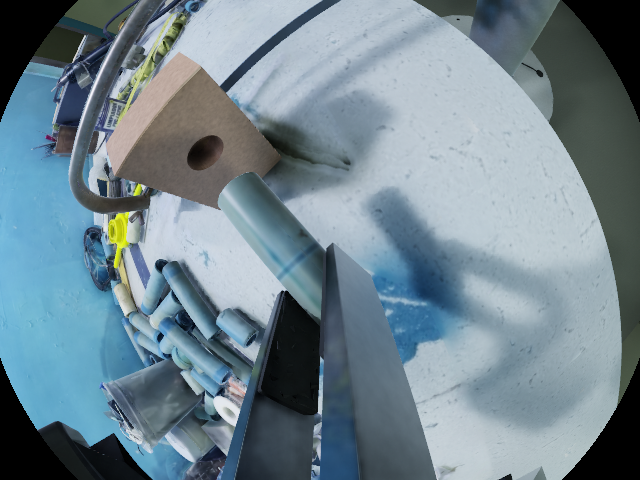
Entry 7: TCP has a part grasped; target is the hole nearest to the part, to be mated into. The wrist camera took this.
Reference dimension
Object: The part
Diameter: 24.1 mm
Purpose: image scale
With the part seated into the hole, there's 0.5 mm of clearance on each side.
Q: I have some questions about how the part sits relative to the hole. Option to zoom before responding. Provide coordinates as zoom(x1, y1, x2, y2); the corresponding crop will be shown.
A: zoom(130, 90, 380, 340)
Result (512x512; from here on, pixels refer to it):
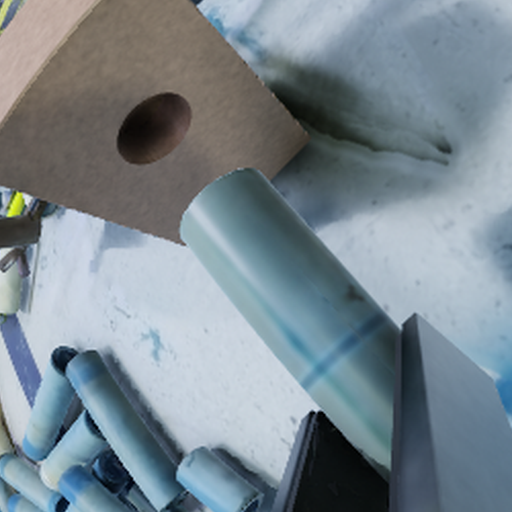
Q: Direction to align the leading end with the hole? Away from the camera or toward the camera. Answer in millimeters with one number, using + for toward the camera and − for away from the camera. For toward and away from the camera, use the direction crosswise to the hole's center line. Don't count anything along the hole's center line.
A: -9
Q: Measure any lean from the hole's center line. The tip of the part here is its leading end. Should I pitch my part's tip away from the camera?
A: Yes.
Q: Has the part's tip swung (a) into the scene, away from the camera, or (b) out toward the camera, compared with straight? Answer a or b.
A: b
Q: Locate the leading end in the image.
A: [221, 205]
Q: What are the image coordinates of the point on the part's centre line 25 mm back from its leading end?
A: [286, 283]
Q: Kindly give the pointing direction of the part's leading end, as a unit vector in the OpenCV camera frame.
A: [-0.67, -0.74, 0.08]
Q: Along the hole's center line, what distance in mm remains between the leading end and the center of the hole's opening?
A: 42 mm
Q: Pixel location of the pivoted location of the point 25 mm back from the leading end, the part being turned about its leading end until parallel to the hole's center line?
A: [286, 279]
